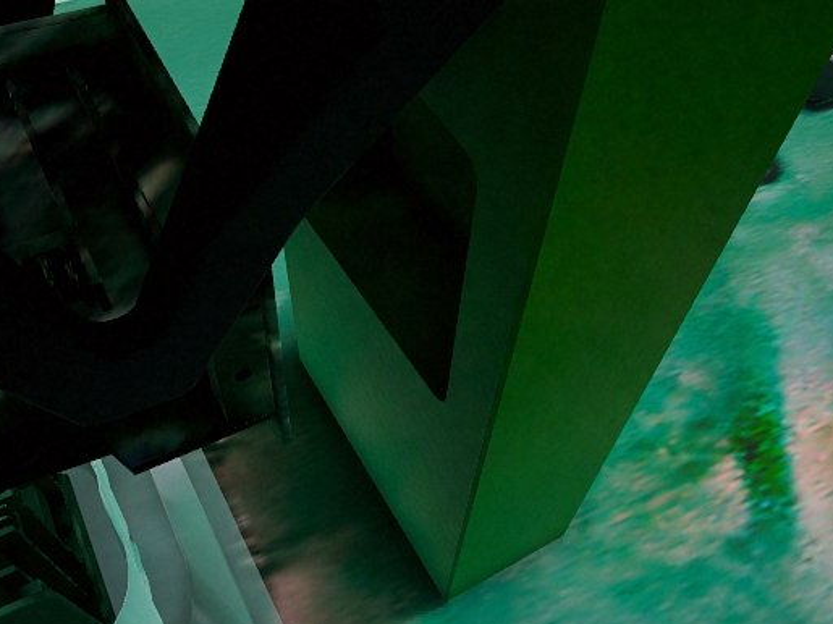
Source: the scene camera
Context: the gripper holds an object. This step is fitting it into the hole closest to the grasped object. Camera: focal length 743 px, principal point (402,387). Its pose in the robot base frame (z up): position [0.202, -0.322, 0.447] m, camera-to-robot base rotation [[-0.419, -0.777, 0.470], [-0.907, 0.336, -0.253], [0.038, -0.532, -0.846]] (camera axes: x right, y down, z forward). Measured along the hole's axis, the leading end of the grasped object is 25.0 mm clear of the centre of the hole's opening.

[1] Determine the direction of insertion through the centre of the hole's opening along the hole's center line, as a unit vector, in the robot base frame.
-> [0.09, -1.00, 0.00]
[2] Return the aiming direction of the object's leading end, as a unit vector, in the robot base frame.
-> [0.08, -1.00, -0.03]
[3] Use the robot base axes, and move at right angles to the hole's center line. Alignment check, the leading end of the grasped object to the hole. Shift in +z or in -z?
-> +z
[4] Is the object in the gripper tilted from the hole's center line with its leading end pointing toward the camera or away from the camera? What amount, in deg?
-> away, 1°
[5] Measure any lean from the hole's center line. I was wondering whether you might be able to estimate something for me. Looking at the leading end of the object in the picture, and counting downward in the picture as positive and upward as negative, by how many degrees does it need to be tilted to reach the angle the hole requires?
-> -2°
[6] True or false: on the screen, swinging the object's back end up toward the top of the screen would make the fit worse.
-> True
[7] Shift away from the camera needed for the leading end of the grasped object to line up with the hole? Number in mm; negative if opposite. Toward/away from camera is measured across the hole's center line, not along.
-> -5
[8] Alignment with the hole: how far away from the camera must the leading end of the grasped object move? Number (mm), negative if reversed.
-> -5
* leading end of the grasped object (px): (208,232)
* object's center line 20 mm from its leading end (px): (83,273)
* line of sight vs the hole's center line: 70°
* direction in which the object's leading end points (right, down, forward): [0.87, -0.37, 0.32]
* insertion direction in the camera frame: [0.87, -0.40, 0.29]
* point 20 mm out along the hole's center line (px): (244,223)
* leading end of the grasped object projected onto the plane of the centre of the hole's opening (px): (347,182)
